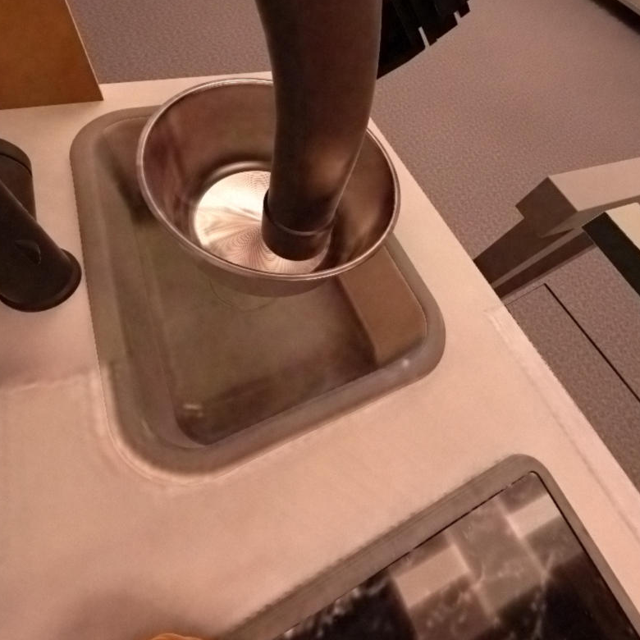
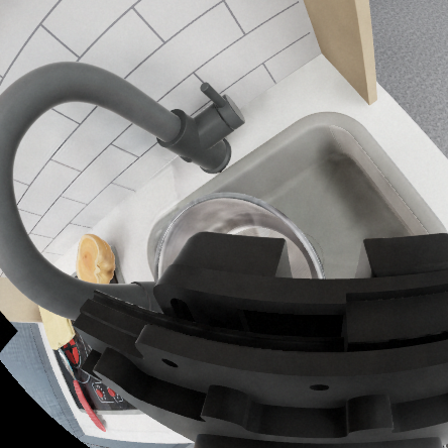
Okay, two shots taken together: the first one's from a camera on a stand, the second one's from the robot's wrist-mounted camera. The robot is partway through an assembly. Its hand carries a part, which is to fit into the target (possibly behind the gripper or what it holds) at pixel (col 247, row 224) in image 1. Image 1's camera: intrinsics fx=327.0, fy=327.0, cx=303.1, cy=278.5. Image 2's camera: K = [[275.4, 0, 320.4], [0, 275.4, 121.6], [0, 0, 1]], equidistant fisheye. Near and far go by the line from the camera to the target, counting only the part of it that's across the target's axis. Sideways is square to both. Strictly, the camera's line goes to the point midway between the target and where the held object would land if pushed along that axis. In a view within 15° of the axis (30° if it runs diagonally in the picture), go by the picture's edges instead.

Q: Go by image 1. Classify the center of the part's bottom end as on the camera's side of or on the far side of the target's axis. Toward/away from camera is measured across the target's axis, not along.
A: camera's side

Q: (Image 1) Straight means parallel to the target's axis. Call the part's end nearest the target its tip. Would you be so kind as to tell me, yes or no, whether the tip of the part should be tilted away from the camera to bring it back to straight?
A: No

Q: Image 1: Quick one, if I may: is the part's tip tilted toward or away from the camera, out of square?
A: Away

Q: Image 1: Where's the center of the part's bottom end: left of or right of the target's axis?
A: right

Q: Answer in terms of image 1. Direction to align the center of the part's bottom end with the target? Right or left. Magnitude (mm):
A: left, 11.3 mm
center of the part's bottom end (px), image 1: (266, 223)
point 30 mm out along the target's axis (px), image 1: (248, 190)
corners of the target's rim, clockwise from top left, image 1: (77, 122), (297, 98), (447, 345), (147, 479)
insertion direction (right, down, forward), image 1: [-0.16, 0.47, 0.87]
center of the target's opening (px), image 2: (269, 263)
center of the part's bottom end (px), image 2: (260, 279)
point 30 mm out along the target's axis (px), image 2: (252, 265)
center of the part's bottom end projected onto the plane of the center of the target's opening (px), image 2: (265, 277)
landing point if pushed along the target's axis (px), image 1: (265, 233)

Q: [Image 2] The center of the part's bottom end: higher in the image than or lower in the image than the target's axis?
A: lower
